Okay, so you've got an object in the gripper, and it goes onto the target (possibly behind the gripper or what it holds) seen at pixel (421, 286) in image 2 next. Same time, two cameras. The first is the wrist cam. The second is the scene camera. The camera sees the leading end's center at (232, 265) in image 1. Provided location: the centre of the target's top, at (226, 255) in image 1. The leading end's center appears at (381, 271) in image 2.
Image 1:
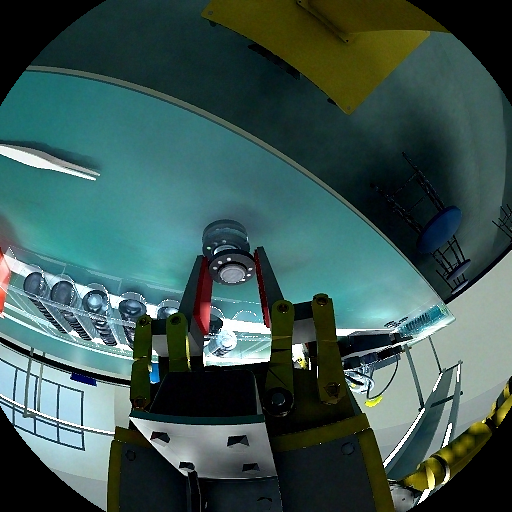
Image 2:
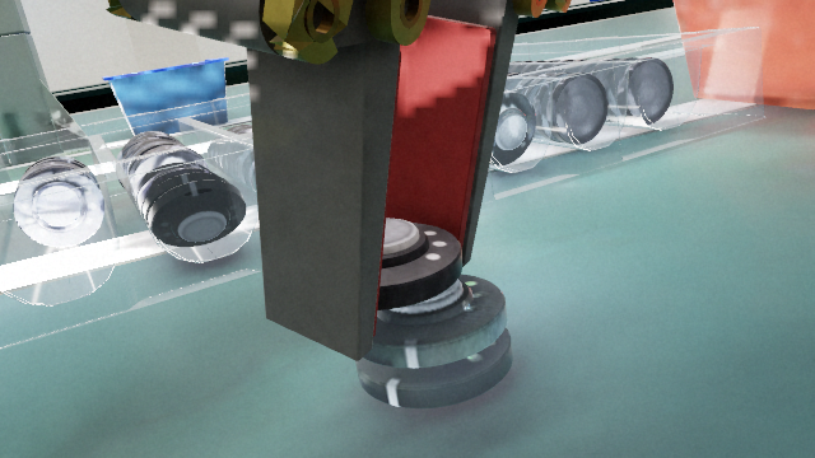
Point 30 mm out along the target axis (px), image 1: (228, 290)
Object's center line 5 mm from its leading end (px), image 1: (232, 270)
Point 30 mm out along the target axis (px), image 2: (400, 155)
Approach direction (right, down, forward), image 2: [0.15, 0.94, 0.31]
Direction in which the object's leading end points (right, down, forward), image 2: [0.07, 0.93, 0.37]
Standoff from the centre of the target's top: 4.2 mm
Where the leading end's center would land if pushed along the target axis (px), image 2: (384, 288)
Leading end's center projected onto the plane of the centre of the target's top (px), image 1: (231, 261)

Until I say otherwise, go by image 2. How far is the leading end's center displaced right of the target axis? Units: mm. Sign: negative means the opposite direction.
-8.2

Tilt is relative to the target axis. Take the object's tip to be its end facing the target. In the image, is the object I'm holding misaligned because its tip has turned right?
No

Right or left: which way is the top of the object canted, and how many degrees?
Right, 4 degrees

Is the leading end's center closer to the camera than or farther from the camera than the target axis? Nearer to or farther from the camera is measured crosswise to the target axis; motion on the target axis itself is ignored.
Farther

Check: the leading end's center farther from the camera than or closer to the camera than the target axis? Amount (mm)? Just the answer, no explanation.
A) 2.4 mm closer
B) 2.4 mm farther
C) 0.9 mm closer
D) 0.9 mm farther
B

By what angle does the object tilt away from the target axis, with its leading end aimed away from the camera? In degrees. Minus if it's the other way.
4

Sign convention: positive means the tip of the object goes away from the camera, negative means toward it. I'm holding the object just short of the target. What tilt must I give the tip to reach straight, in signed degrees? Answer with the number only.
-4

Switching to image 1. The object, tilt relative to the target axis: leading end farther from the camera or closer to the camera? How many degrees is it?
5° farther

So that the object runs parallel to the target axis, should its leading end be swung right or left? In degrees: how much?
0°
